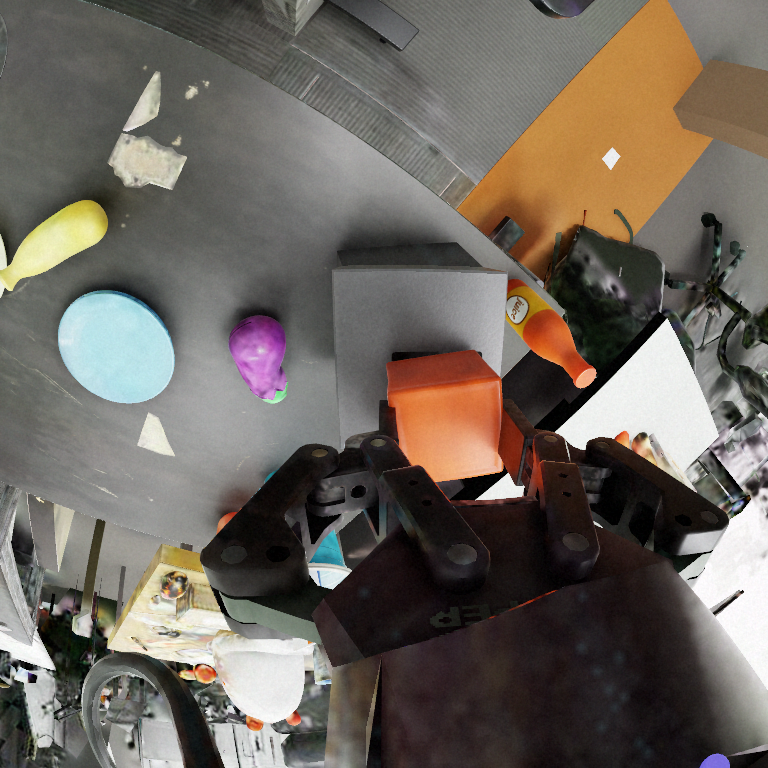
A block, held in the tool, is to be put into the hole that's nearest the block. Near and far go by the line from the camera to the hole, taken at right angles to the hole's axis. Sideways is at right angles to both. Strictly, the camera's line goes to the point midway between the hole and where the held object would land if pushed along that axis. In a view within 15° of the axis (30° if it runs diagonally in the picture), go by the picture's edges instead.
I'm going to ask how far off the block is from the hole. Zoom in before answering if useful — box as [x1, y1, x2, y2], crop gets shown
[340, 280, 530, 470]
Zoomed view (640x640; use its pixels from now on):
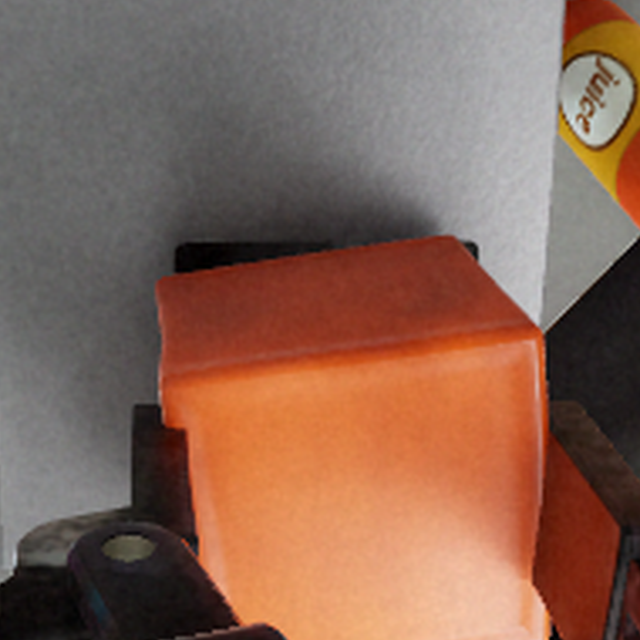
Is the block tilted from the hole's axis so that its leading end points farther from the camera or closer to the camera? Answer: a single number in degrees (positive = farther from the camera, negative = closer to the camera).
-1
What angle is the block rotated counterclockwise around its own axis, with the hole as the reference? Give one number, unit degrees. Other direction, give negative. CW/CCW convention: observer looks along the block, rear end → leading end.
8
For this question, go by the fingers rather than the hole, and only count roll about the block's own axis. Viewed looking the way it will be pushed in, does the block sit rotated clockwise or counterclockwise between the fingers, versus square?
counterclockwise
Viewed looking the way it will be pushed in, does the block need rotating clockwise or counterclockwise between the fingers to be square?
clockwise
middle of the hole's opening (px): [322, 384]
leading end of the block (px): [320, 391]
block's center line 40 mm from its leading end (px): [362, 508]
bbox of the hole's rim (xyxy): [171, 240, 480, 518]
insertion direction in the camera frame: [-0.01, -0.33, 0.94]
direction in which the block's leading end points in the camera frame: [-0.01, -0.35, 0.94]
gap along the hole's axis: 2.0 mm
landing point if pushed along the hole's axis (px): [319, 386]
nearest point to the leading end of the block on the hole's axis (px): [324, 388]
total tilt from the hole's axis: 1°
